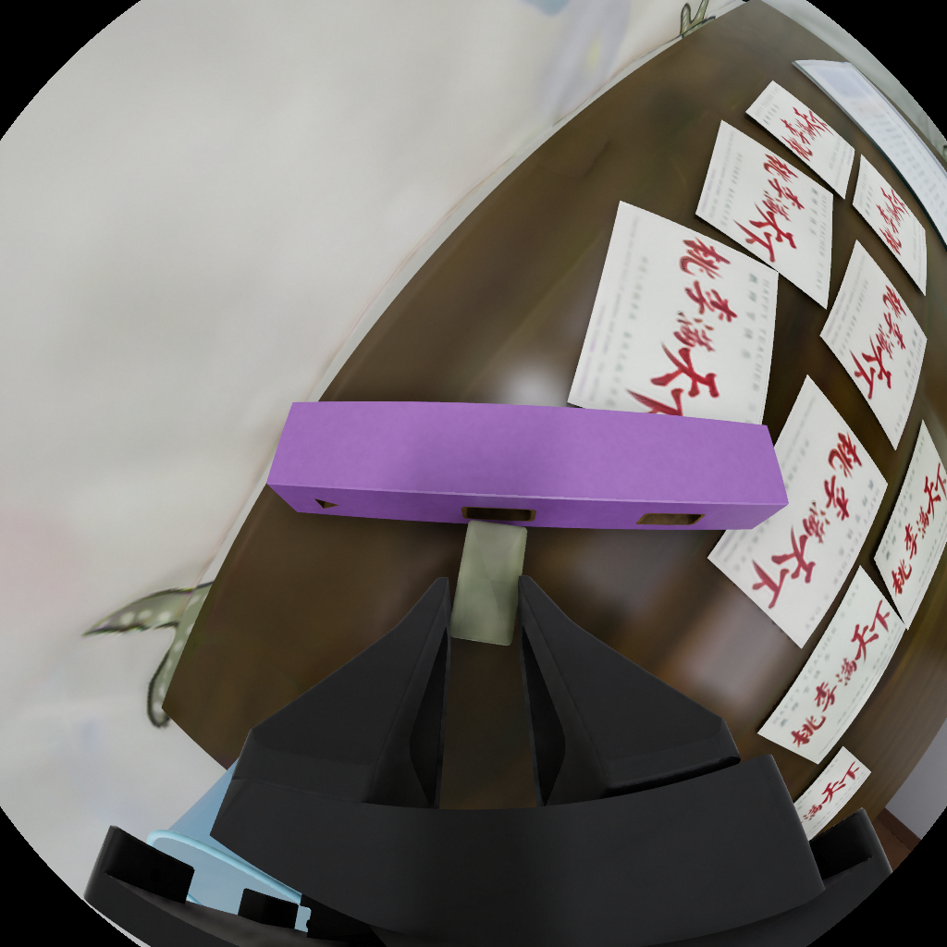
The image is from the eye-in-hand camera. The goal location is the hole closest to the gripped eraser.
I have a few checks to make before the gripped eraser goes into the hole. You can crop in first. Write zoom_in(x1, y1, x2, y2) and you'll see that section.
zoom_in(390, 440, 630, 680)
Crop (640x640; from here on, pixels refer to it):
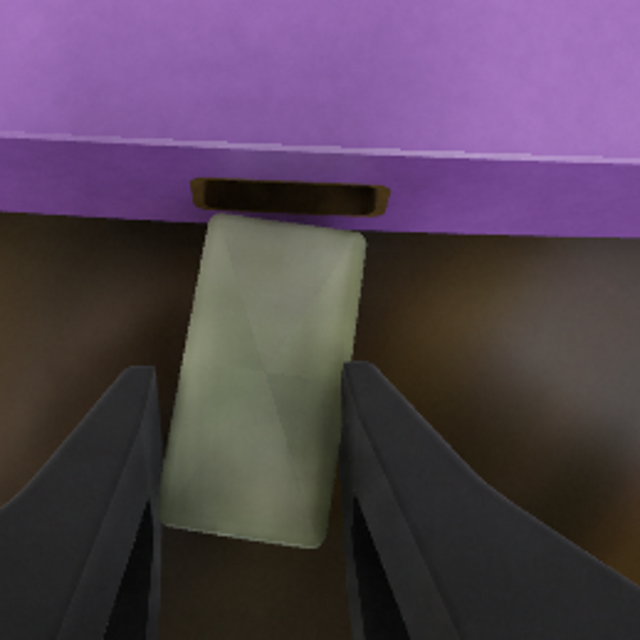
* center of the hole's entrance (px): x=289, y=198
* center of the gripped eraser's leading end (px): x=288, y=229
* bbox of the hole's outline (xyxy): [200, 178, 381, 215]
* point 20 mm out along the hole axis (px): x=282, y=366
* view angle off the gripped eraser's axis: 70 degrees
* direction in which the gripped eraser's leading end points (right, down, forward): [0.17, -0.87, 0.46]
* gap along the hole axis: 3.1 mm
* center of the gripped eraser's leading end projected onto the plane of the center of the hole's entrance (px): x=289, y=205
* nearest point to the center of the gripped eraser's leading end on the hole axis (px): x=288, y=223
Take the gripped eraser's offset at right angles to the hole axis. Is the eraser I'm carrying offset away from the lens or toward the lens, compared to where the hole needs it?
It's offset away from the lens.
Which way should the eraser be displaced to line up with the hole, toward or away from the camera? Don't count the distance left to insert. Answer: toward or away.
toward
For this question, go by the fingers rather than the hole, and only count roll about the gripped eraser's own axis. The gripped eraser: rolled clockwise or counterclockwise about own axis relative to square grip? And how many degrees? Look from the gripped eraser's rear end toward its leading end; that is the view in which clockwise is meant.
1 degree counterclockwise
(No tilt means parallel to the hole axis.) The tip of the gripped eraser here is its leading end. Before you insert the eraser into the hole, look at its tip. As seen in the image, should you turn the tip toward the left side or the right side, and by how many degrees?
The left side, 6 degrees
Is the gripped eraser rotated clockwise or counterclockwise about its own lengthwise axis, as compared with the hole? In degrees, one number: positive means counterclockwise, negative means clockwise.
0
